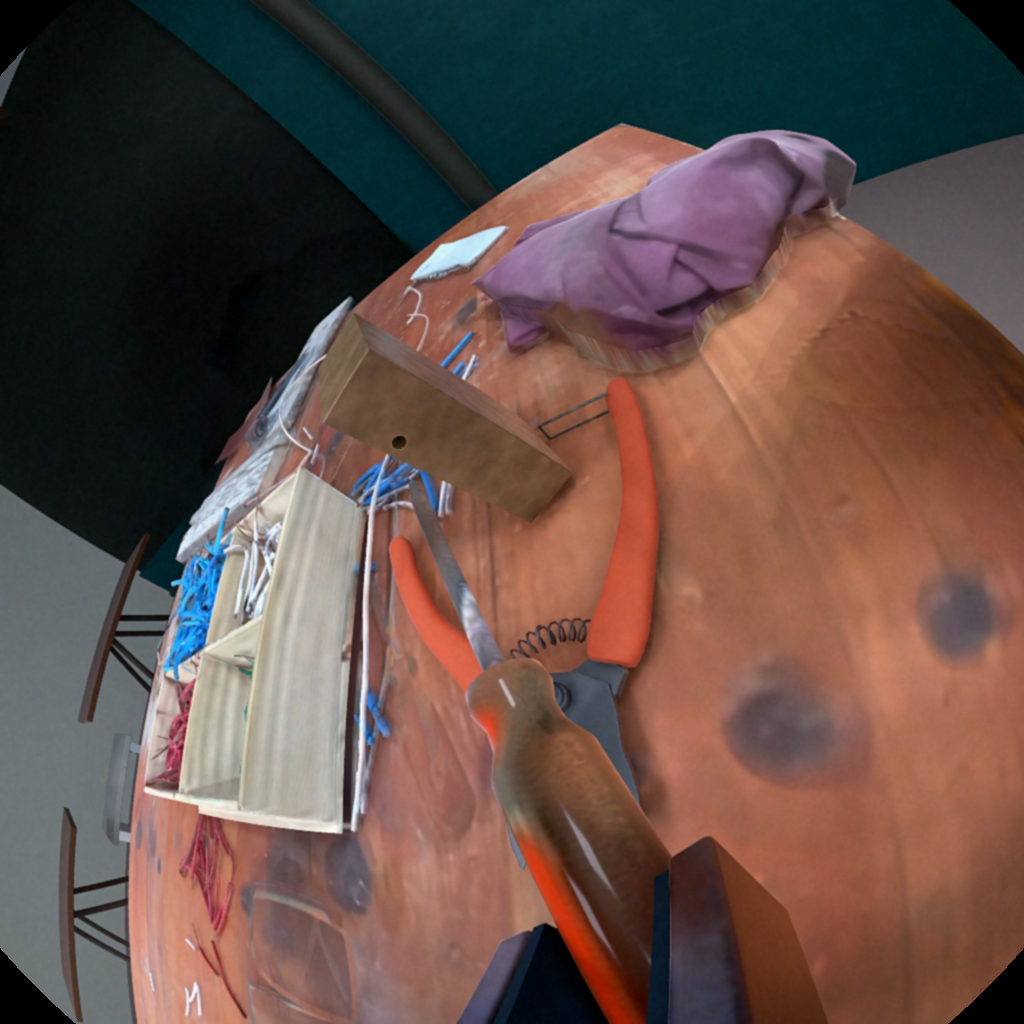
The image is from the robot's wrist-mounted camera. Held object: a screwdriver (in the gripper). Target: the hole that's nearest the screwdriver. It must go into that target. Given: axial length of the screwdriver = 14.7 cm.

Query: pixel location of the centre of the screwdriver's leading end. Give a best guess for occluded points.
(412, 483)
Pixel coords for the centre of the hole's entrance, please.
(399, 442)
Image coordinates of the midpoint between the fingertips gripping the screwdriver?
(640, 940)
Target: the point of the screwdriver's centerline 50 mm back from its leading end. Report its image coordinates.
(471, 614)
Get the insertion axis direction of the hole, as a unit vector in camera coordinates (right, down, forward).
[-0.38, -0.56, 0.73]
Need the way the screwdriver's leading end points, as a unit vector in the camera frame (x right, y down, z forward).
[-0.39, -0.55, 0.74]
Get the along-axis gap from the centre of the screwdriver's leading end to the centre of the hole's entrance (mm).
34.2 mm
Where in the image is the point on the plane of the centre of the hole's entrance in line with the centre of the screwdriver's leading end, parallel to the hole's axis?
(391, 431)
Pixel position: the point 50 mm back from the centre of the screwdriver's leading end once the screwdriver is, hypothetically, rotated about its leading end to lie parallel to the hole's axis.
(469, 617)
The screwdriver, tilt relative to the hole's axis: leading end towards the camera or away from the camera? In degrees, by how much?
away, 1°
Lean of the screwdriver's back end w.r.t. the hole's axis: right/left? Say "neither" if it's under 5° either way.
neither
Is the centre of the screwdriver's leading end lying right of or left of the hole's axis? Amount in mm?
left, 1.0 mm
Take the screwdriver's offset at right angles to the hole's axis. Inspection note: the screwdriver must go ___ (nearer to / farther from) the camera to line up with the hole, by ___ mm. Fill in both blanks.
Farther from, 5.1 mm
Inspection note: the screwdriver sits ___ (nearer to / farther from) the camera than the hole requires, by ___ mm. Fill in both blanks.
Nearer to, 5.1 mm
